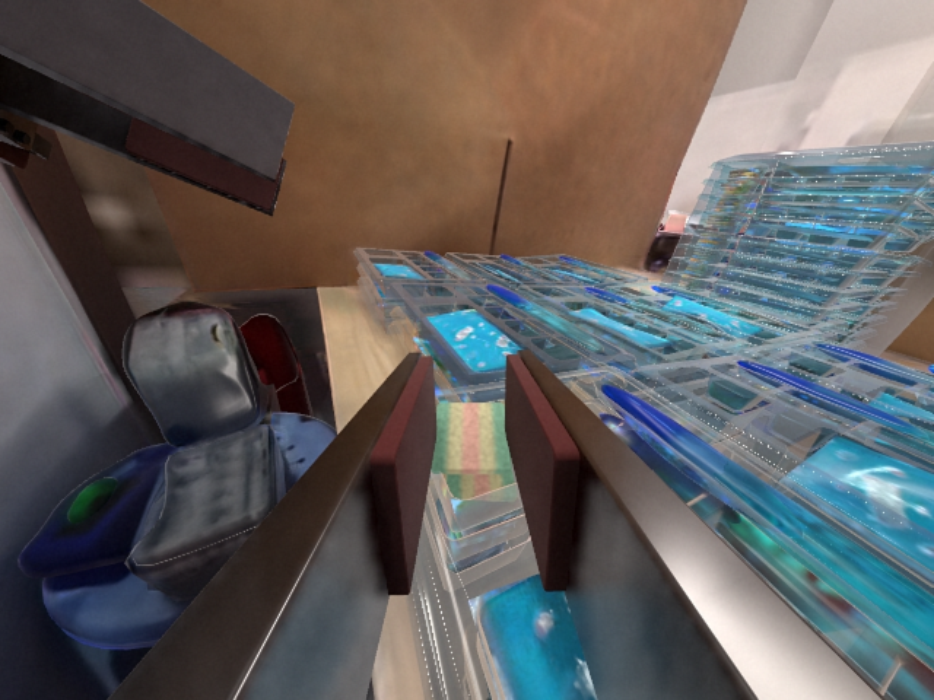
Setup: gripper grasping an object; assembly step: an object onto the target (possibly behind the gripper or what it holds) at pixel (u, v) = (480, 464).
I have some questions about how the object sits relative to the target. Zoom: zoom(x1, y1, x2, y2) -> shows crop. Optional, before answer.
zoom(380, 390, 560, 570)
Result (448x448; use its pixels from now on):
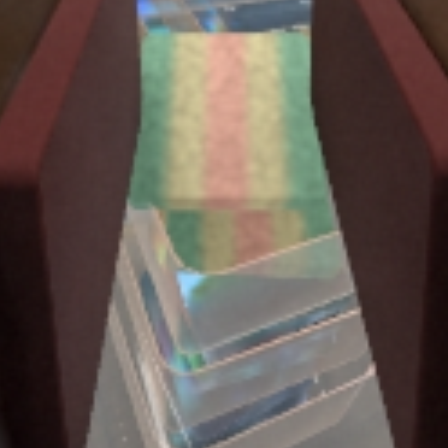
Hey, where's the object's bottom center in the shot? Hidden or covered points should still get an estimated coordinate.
x=226, y=120
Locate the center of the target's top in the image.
x=249, y=185
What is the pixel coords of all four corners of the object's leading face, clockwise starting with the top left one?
x=144, y=44, x=307, y=44, x=327, y=213, x=126, y=212
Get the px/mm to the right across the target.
7.8
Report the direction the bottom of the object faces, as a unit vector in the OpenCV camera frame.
[0.01, 0.76, 0.65]
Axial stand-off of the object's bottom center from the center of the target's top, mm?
14.1 mm
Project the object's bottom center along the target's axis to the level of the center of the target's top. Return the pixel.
x=213, y=203
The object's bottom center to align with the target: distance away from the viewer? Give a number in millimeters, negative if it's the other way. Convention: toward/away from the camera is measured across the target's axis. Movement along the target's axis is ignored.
3.8
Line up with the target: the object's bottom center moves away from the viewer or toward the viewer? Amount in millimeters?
3.8 mm away
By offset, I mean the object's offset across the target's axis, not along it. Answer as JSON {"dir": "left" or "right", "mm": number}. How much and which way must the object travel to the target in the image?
{"dir": "right", "mm": 4.1}
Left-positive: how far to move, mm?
-4.1 mm
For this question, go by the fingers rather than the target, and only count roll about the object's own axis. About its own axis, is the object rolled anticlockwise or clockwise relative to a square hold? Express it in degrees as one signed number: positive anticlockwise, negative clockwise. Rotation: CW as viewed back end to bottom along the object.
-1
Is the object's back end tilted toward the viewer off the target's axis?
Yes
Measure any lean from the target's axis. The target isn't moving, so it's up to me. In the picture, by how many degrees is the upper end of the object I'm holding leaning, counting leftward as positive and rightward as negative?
4°
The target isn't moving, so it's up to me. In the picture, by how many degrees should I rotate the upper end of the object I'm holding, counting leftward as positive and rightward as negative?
-4°
